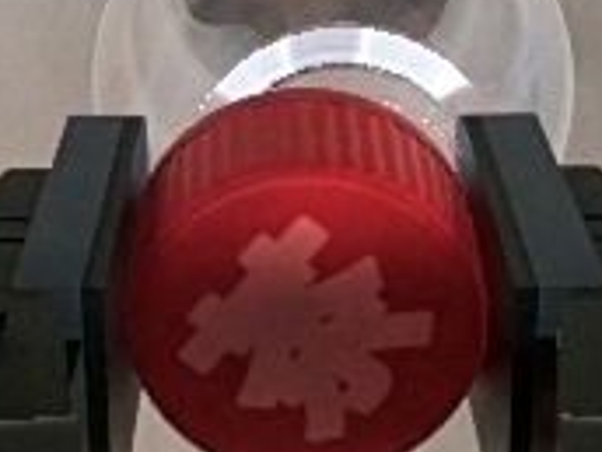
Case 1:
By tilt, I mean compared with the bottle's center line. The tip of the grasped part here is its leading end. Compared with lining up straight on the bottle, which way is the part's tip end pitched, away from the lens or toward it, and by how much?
Toward the lens, 11°
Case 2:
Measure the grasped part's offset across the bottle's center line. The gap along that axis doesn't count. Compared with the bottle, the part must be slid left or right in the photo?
Right
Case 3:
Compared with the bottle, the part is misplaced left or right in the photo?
Left
